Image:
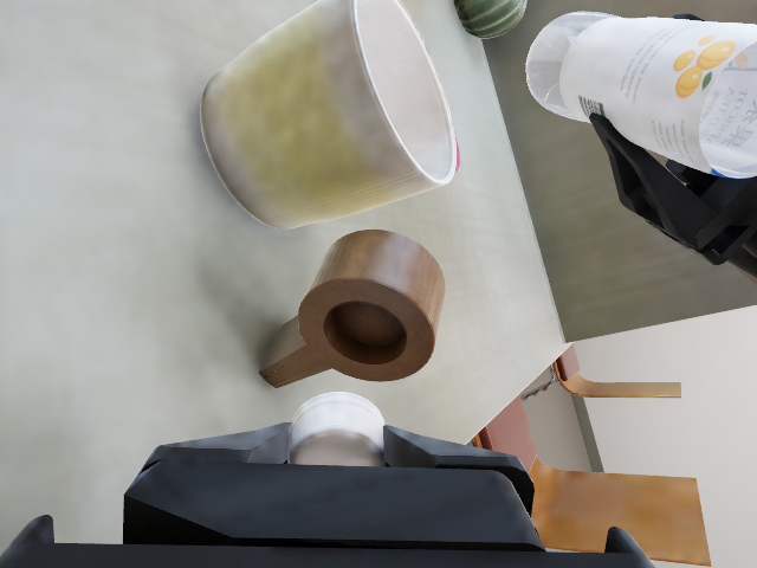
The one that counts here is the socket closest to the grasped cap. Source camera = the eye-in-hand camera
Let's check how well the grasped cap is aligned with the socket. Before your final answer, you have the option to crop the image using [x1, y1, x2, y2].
[220, 270, 510, 560]
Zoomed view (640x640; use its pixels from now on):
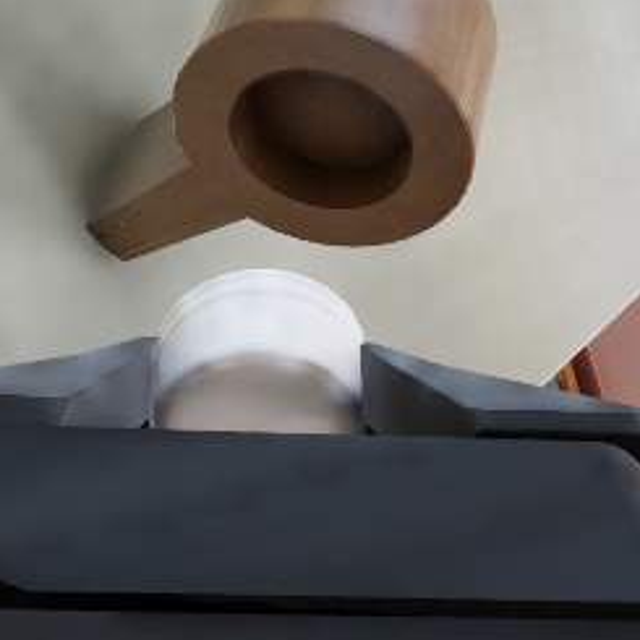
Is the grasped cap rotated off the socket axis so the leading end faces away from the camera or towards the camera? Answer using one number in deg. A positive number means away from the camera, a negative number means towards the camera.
16.9
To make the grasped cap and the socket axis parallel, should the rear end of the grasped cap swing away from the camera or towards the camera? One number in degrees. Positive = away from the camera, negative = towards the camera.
16.9
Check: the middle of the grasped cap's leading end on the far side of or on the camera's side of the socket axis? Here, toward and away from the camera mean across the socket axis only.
Far side
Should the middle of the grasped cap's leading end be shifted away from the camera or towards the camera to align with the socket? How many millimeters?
9.3 mm towards
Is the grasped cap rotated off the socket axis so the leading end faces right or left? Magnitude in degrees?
10.8 degrees left
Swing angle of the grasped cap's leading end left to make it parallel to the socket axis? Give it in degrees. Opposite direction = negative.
-10.8
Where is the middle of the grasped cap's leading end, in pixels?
(261, 352)
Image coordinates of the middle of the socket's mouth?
(319, 142)
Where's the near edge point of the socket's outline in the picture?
(341, 75)
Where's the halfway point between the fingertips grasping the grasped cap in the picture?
(258, 383)
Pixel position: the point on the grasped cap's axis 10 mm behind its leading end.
(260, 398)
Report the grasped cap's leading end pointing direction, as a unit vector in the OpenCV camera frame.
[-0.05, -0.43, 0.90]
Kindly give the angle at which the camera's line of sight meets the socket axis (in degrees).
45.8
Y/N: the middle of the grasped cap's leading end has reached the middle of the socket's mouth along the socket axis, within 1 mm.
No
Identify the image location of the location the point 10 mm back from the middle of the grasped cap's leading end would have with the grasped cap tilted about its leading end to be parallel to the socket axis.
(243, 408)
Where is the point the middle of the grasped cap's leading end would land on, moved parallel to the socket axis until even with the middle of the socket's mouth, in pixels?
(317, 180)
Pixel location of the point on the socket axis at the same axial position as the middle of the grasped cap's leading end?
(261, 313)
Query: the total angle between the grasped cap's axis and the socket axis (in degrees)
20.0
